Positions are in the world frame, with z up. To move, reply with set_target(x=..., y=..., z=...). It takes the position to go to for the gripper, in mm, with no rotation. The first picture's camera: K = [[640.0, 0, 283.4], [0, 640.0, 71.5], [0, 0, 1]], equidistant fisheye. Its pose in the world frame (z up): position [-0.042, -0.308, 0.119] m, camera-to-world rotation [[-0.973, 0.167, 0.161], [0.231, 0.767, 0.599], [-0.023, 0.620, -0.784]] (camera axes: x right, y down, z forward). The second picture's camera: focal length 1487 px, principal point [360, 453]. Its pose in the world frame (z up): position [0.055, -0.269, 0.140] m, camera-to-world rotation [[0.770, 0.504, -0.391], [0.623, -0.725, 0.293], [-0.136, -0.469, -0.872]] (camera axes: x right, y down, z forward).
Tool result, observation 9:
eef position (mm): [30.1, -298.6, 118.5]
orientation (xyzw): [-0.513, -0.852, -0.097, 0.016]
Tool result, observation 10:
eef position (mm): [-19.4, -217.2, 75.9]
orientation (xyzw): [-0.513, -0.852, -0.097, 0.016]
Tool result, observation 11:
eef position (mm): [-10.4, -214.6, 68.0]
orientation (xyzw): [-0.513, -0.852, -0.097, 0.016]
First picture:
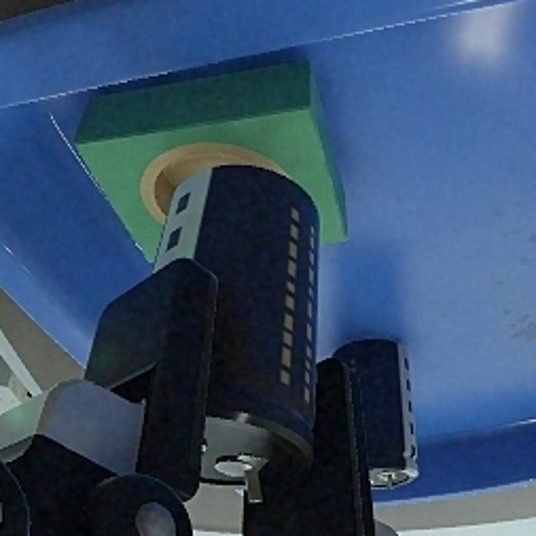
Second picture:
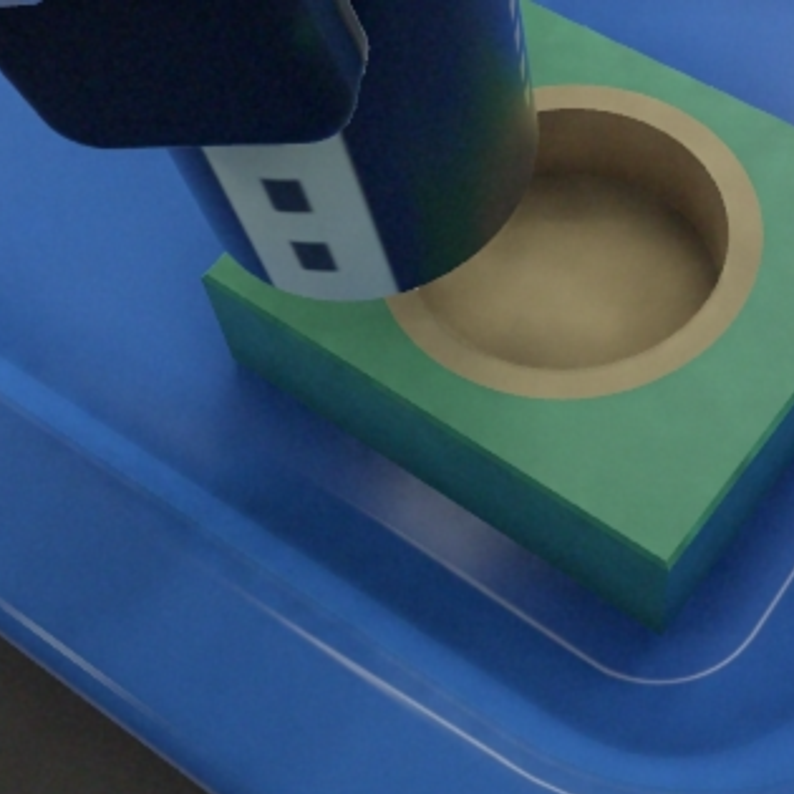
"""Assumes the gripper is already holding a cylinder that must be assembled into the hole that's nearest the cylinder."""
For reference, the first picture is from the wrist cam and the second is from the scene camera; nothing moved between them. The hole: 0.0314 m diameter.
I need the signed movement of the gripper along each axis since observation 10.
[9.0, 2.6, -7.9]
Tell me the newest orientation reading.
[-0.513, -0.852, -0.097, 0.016]
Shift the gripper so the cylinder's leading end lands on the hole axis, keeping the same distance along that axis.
set_target(x=1.1, y=-201.5, z=68.0)
